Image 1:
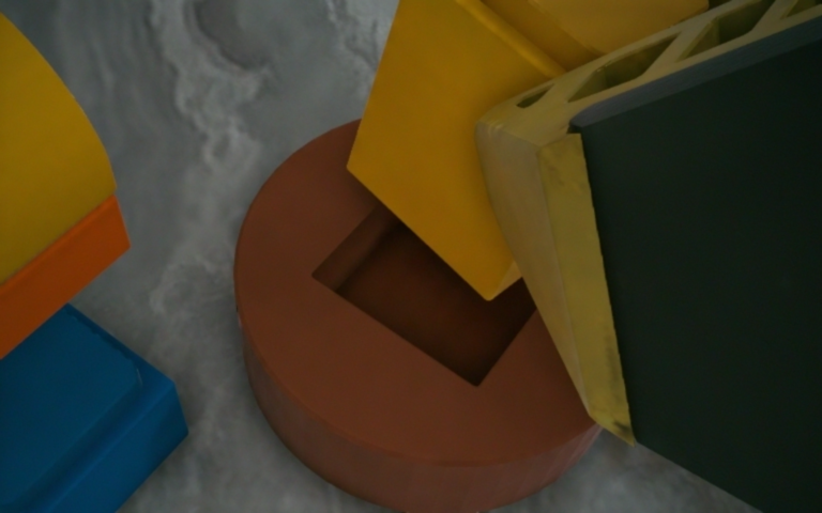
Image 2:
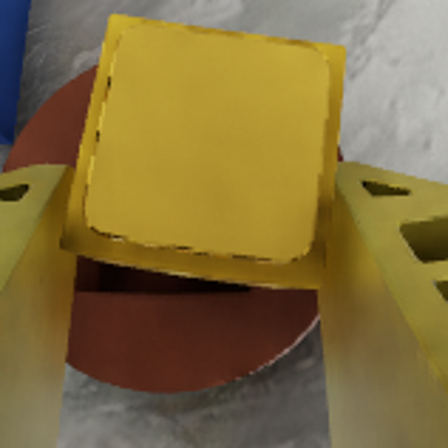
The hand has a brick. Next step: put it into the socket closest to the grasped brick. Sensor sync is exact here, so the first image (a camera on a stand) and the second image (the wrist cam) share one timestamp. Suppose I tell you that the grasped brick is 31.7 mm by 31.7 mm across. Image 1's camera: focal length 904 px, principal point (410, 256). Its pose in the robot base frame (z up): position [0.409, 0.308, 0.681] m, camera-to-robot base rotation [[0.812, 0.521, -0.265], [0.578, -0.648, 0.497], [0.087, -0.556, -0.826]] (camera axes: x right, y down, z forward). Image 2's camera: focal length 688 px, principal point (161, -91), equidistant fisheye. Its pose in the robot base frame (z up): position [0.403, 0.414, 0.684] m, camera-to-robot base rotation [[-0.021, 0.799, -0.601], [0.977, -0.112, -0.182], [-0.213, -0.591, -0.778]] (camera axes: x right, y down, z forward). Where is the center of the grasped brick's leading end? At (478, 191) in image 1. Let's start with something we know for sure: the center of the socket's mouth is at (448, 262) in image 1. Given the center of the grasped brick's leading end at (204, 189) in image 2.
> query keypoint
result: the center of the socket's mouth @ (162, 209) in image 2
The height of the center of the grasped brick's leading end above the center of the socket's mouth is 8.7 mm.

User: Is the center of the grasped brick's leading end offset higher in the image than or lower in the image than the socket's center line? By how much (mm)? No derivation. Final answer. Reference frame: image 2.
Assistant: higher, 1.4 mm
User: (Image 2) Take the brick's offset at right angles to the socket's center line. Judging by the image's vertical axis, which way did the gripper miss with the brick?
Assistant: Up
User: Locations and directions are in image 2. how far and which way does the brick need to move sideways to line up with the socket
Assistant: 9.3 mm left
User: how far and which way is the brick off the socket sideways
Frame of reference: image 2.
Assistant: 9.3 mm right
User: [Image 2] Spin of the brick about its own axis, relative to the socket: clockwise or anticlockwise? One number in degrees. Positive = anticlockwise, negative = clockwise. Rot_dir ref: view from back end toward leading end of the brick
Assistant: -10
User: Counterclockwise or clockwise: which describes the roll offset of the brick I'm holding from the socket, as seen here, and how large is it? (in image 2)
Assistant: Clockwise, 10°.
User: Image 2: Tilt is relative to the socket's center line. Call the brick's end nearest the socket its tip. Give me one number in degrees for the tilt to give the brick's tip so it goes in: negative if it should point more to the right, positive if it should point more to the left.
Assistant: -10°
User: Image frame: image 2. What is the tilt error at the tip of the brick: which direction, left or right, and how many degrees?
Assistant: Left, 10°
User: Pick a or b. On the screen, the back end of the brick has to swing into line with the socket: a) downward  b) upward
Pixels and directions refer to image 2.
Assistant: b
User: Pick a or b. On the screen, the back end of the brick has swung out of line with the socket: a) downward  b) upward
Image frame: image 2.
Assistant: a
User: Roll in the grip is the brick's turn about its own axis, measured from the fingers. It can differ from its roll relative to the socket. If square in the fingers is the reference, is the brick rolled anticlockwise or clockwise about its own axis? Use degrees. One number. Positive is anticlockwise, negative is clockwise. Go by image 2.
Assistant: -9
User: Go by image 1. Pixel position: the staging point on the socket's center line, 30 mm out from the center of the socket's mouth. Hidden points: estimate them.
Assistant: (474, 143)
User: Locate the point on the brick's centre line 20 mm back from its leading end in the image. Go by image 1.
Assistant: (522, 102)
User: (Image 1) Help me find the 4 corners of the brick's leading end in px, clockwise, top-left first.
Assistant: (344, 167), (470, 100), (604, 214), (488, 302)
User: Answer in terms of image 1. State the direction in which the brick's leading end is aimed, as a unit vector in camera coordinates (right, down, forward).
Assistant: [-0.27, 0.61, 0.75]
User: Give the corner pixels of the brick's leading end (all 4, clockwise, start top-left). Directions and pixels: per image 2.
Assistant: (132, 91), (303, 116), (281, 288), (98, 260)
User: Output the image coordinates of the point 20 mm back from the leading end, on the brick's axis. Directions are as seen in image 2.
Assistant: (206, 171)
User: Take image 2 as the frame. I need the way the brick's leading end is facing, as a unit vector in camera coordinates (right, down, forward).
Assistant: [0.04, 0.52, 0.85]
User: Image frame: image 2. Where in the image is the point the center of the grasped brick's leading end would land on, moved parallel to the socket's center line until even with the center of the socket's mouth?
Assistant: (211, 199)
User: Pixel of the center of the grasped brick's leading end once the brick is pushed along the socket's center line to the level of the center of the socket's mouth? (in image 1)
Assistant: (471, 222)
